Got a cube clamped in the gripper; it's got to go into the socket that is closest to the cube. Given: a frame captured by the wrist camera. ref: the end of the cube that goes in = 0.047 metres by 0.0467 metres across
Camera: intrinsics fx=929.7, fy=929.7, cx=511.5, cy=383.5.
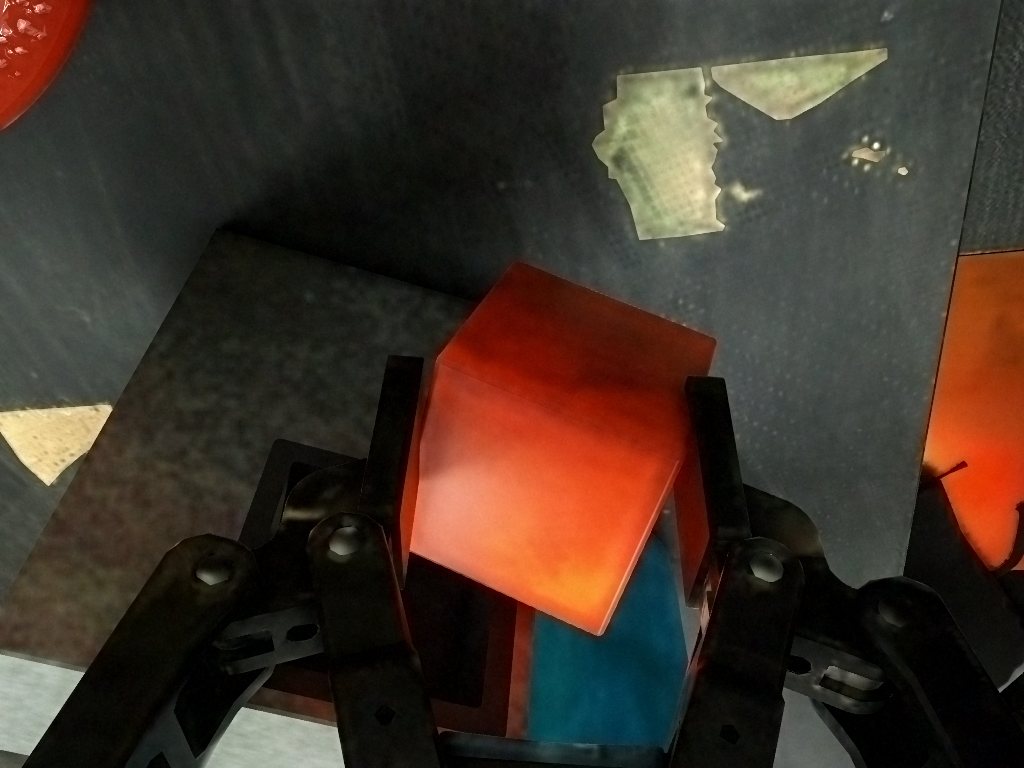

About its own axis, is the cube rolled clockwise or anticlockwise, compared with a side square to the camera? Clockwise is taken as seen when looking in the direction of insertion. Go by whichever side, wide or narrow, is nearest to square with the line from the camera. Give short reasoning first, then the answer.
Across its leading end, its midline runs from (430, 480) to (625, 564)
Square to the camera, that would run from (428, 484) to (626, 560)
So it's rolled about 4° clockwise
Answer: clockwise

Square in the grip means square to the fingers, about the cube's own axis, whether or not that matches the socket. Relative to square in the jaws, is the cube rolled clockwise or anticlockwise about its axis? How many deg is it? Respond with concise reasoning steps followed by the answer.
Across its leading end, its midline runs from (430, 480) to (625, 564)
Square in the fingers, that would run from (423, 499) to (627, 543)
So it's rolled about 17° clockwise
Answer: 17° clockwise

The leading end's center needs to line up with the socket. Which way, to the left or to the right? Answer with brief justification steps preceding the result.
Leading end at (526, 522), socket at (379, 575)
Gap along the axis ≈ 15.0 mm
Pushed straight in, it lands at (507, 560)
Its miss has a component of 111.1 px to the right
Scale that way ≈ 4.46 px/mm
Offset = 111.1 / 4.46 = 24.9 mm
Answer: left

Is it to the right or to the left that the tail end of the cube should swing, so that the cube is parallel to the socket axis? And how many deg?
4° right

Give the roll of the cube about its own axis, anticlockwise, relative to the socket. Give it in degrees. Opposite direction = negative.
-16

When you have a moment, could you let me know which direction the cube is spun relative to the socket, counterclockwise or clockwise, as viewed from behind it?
Clockwise

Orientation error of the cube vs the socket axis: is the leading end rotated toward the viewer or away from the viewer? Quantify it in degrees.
7° toward

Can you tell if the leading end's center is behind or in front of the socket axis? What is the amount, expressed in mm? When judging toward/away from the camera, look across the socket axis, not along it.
17.5 mm behind

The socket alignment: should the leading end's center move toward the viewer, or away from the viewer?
toward

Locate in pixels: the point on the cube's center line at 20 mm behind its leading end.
(551, 454)

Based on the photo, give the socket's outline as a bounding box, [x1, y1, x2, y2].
[227, 460, 502, 709]

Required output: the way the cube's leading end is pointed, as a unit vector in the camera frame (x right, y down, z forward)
[-0.26, 0.79, 0.56]

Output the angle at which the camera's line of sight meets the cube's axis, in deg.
49

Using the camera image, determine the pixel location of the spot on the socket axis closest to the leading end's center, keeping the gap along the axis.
(394, 534)
